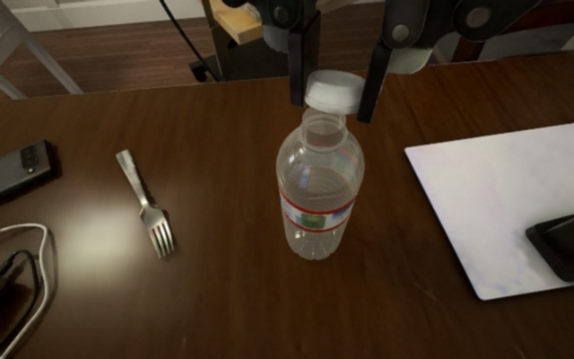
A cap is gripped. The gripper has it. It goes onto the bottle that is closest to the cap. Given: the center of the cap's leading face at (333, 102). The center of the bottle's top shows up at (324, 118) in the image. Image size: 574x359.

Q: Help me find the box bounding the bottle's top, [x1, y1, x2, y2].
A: [302, 103, 346, 134]

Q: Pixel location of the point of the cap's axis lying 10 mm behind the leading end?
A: (337, 81)

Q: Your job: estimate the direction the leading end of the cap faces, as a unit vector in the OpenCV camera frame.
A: [-0.09, 0.78, 0.62]

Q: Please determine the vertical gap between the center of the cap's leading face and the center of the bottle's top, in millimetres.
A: 17.4 mm

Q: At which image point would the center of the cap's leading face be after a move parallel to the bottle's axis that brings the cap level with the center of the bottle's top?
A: (330, 127)

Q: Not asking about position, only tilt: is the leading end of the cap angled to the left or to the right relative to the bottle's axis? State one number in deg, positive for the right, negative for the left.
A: -4.7

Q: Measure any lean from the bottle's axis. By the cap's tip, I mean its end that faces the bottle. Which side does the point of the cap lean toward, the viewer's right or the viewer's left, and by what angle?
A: The viewer's left, 4.7°

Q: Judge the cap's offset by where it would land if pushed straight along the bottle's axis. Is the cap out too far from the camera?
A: No

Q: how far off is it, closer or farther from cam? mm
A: closer, 6.6 mm

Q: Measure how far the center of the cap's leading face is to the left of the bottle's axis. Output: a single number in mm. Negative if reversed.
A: -3.8

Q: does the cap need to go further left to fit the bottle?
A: yes

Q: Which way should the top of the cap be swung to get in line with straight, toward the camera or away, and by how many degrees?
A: Toward the camera, 20.7°
